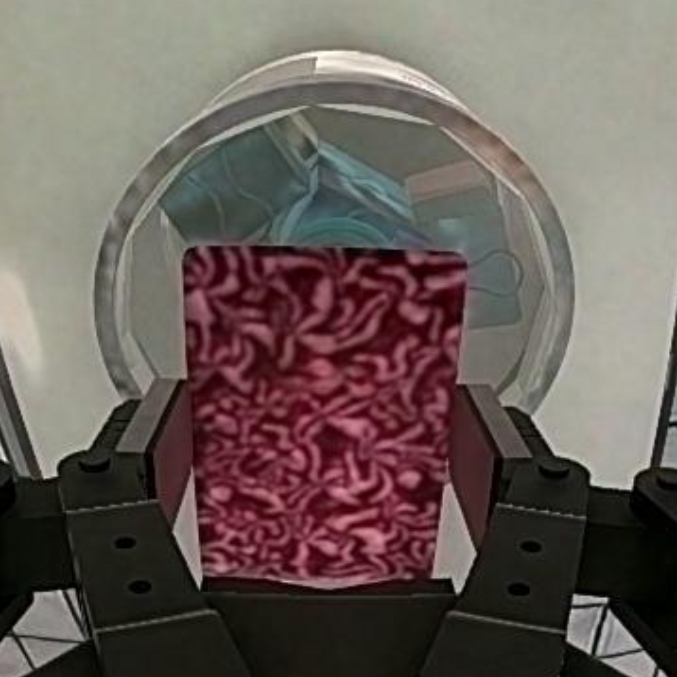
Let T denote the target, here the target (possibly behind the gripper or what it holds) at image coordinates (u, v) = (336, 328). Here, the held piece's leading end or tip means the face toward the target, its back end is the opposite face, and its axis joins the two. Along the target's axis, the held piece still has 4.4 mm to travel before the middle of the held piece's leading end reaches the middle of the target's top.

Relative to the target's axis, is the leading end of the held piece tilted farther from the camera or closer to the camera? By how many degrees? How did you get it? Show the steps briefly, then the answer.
If it were straight, the held piece would be seen about 37° from end-on
It's seen about 32° from end-on
Its back end leans 37 - 32 = 5° closer to the camera, so its leading end points farther from the camera
So: farther, 5°
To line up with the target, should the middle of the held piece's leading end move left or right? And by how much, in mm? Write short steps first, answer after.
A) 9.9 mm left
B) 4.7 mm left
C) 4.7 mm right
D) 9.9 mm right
Leading end at (317, 435), target at (336, 328)
Gap along the axis ≈ 4.4 mm
Pushed straight on, it lands at (317, 423)
Its miss has a component of 22.0 px left
Scale that way ≈ 4.67 px/mm
Offset = 22.0 / 4.67 = 4.7 mm
So: C
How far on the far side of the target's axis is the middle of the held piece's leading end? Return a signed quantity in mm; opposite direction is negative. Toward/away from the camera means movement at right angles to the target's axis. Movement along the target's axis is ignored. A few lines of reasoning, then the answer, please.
Leading end at (317, 435), target at (336, 328)
Gap along the axis ≈ 4.4 mm
Pushed straight on, it lands at (317, 423)
Its miss has a component of 94.8 px farther from the camera
Scale that way ≈ 3.92 px/mm
Offset = 94.8 / 3.92 = 24.2 mm
So: 24.2
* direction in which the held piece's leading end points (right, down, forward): [-0.04, -0.30, 0.95]
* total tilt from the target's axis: 5°
